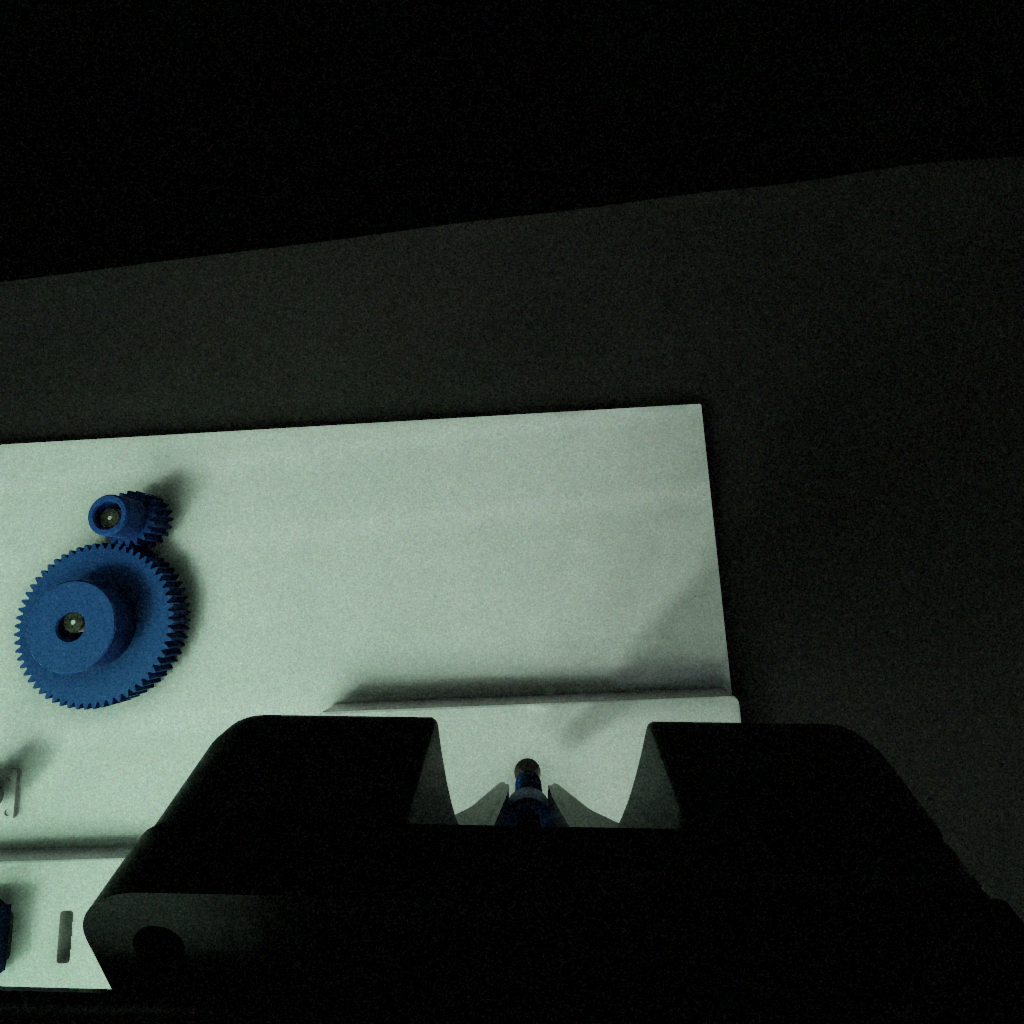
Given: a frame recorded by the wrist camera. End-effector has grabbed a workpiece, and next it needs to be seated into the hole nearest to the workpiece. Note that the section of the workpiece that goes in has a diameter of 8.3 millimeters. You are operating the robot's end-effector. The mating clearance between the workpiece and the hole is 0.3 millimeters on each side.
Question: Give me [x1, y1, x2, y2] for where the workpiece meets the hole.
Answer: [450, 710, 580, 840]
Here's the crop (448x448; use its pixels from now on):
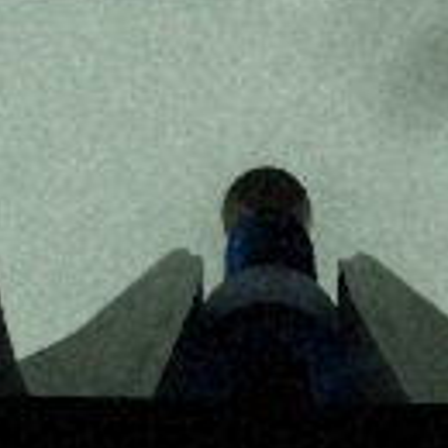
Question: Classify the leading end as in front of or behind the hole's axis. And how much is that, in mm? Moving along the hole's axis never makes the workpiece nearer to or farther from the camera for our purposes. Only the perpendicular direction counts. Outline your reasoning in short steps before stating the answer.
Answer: Leading end at (269, 254), hole at (267, 214)
Gap along the axis ≈ 17.6 mm
Pushed straight in, it lands at (271, 192)
Its miss has a component of 22.2 px toward the viewer
Scale that way ≈ 10.51 px/mm
Offset = 22.2 / 10.51 = 2.1 mm
Final answer: in front, 2.1 mm
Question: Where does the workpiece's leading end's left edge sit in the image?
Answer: (224, 252)
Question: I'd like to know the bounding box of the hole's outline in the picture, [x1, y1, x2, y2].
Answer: [222, 167, 312, 262]
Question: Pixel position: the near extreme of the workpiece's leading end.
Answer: (271, 206)
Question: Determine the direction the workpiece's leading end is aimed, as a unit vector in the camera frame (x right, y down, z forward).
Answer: [0.04, 0.15, 0.99]
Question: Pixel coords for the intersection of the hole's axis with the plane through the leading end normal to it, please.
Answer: (264, 279)
